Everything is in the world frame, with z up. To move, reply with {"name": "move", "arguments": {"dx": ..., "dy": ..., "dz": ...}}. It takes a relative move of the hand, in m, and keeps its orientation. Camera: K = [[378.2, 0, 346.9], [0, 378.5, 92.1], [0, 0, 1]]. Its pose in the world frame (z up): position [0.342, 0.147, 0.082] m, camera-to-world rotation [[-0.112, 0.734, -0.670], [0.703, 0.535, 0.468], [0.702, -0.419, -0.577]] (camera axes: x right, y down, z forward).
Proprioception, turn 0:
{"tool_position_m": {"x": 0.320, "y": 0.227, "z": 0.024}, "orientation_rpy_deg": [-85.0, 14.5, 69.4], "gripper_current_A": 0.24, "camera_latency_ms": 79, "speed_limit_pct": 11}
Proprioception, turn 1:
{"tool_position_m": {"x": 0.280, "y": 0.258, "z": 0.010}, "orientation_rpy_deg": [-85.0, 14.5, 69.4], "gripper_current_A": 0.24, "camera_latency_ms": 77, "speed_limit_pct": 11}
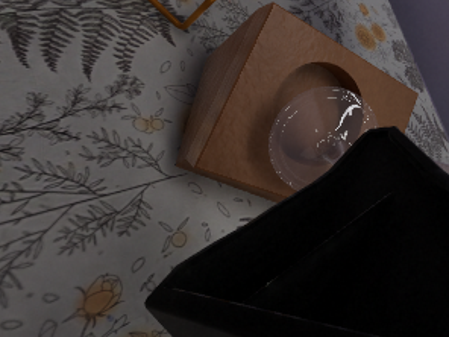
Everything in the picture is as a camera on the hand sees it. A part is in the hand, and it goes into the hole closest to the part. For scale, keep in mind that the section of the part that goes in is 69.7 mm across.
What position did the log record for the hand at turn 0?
{"x": 0.320, "y": 0.227, "z": 0.024}
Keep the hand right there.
{"name": "move", "arguments": {"dx": 0.000, "dy": 0.000, "dz": 0.000}}
